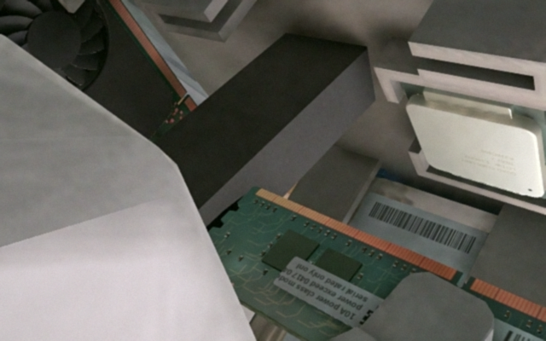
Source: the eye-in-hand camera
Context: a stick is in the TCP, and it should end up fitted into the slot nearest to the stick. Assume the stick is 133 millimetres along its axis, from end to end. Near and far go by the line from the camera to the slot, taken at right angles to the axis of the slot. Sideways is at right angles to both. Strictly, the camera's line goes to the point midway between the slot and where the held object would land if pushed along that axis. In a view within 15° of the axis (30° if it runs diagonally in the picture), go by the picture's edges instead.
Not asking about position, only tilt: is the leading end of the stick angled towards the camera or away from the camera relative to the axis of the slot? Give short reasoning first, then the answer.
Leading end at [218, 224]
30 mm back along its center line: [309, 270]
If it were straight, that would be at [307, 266]
The difference has a component of 3.4 px away from the camera
At about 2.23 px/mm, that's 3.4 / 2.23 = 1.5 mm
Its tail end leans asin(1.5 / 30) = 3° that way, so its leading end points towards the camera
Final answer: Towards

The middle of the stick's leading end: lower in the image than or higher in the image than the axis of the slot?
Higher

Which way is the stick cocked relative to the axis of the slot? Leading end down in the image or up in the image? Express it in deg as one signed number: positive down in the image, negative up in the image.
-1

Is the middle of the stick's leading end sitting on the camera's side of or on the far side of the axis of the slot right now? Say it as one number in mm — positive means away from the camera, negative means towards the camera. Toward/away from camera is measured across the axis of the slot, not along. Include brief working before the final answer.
Leading end at [218, 224], slot at [208, 233]
Gap along the axis ≈ 10.3 mm
Pushed straight in, it lands at [192, 211]
Its miss has a component of 24.4 px towards the camera
Scale that way ≈ 2.41 px/mm
Offset = 24.4 / 2.41 = 10.1 mm
Final answer: -10.1
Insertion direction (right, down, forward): [-0.74, -0.27, 0.61]
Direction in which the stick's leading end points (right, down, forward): [-0.76, -0.30, 0.57]
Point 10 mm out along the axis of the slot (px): [233, 245]
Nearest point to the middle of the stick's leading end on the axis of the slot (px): [233, 245]
